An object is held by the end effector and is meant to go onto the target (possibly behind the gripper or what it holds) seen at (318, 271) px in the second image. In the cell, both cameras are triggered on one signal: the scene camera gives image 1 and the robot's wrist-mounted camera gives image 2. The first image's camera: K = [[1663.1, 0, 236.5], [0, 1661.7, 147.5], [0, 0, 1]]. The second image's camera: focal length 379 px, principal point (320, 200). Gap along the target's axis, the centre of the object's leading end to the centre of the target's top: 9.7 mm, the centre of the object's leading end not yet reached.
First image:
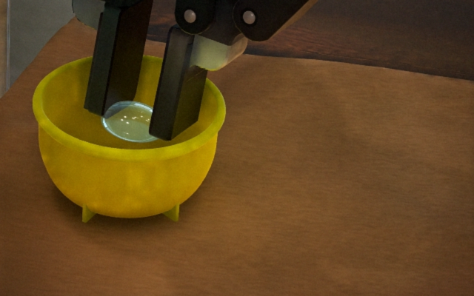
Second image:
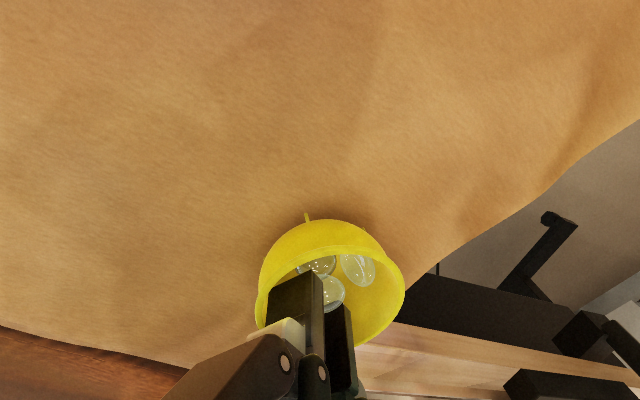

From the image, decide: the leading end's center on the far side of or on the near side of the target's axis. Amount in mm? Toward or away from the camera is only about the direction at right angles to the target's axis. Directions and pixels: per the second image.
0.2 mm to the far side

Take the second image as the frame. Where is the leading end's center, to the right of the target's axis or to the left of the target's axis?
left

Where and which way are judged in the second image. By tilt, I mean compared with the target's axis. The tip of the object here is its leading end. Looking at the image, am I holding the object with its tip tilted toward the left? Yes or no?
No

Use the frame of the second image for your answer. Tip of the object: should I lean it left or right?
Left.
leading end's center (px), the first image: (132, 130)
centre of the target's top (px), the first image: (129, 157)
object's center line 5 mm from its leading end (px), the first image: (134, 116)
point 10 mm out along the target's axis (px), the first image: (130, 130)
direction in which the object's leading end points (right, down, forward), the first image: [-0.20, 0.87, 0.46]
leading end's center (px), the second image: (320, 288)
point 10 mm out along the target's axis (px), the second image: (322, 288)
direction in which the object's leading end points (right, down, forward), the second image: [-0.04, -0.56, 0.83]
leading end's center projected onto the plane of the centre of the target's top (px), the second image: (316, 272)
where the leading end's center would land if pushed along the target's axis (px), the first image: (130, 156)
